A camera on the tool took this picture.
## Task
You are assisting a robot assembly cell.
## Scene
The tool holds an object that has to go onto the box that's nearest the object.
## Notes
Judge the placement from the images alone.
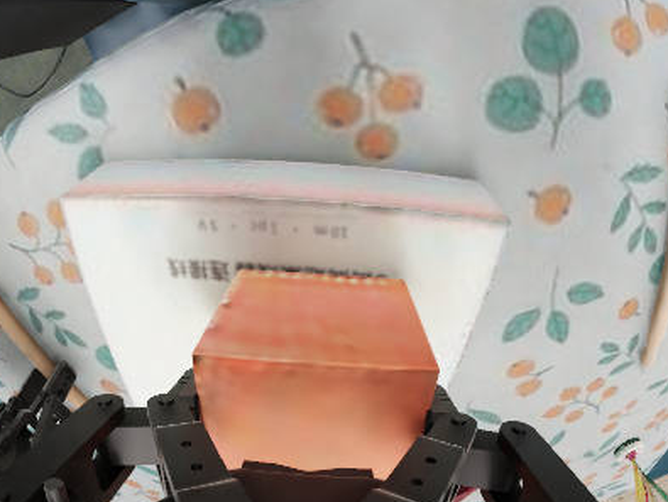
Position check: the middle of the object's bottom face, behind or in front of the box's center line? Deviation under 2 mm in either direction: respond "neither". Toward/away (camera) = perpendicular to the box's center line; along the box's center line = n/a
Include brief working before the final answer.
Leading end at (317, 340), box at (273, 349)
Gap along the axis ≈ 7.7 mm
Pushed straight on, it lands at (318, 328)
Its miss has a component of 26.5 px toward the viewer
Scale that way ≈ 1.42 px/mm
Offset = 26.5 / 1.42 = 18.7 mm
Final answer: in front
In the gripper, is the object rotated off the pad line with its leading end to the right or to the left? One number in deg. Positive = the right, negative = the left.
0
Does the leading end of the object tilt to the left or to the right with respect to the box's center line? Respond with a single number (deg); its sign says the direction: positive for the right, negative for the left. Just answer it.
1
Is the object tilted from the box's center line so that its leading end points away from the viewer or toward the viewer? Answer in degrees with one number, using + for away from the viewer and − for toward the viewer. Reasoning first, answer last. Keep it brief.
Leading end at (317, 340)
50 mm back along its center line: (312, 412)
If it were straight, that would be at (311, 430)
The difference has a component of 15.2 px toward the viewer
At about 1.48 px/mm, that's 15.2 / 1.48 = 10.3 mm
Its rear end leans asin(10.3 / 50) = 12° that way, so its leading end points away from the viewer
Final answer: 12
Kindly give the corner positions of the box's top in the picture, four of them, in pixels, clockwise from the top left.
(58, 197), (515, 221), (424, 442), (138, 415)
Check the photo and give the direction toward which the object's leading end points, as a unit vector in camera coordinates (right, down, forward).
[0.05, -0.43, 0.90]
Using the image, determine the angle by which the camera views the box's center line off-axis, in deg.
47
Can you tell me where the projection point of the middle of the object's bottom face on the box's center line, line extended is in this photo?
(271, 360)
